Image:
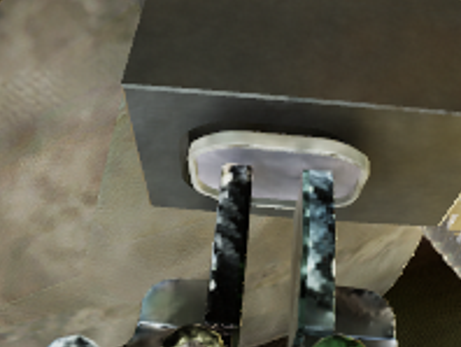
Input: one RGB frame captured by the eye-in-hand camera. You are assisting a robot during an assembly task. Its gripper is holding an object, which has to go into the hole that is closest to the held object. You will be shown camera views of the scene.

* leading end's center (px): x=277, y=168
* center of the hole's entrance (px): x=265, y=168
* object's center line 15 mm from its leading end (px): x=272, y=229
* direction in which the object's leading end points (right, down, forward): [0.08, -0.88, 0.47]
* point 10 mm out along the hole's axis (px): x=262, y=204
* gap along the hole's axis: 3.2 mm
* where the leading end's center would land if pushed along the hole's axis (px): x=278, y=156
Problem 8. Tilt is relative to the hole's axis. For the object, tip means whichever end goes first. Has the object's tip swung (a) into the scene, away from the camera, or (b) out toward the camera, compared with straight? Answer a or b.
b
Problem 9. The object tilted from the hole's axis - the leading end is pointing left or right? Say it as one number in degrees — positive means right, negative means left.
0.9
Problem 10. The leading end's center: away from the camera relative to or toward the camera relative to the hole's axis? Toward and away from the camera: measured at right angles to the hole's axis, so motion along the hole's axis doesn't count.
toward
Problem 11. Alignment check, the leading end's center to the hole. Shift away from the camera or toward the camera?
away
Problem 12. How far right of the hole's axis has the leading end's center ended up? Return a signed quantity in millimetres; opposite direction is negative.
2.9
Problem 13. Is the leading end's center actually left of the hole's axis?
no
